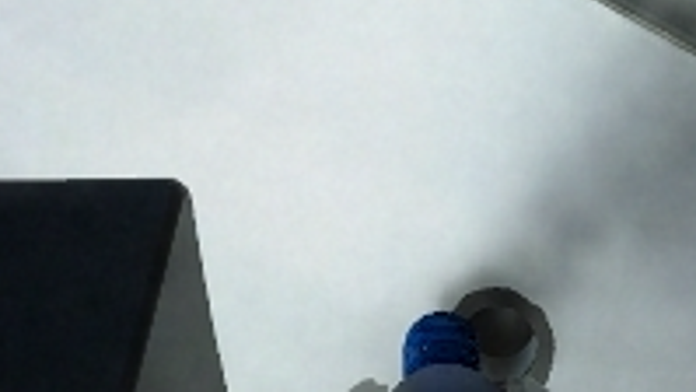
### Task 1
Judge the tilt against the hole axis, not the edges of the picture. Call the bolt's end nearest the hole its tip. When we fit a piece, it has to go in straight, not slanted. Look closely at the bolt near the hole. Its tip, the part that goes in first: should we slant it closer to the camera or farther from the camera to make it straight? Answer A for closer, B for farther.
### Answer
B
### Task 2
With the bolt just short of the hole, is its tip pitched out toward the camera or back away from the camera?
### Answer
Out toward the camera
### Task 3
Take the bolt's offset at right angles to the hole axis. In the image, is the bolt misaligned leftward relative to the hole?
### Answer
Yes
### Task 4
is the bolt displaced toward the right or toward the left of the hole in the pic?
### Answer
toward the left
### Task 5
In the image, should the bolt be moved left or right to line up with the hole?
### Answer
Right
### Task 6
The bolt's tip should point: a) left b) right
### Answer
b
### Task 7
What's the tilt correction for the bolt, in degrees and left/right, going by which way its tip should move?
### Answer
4° right
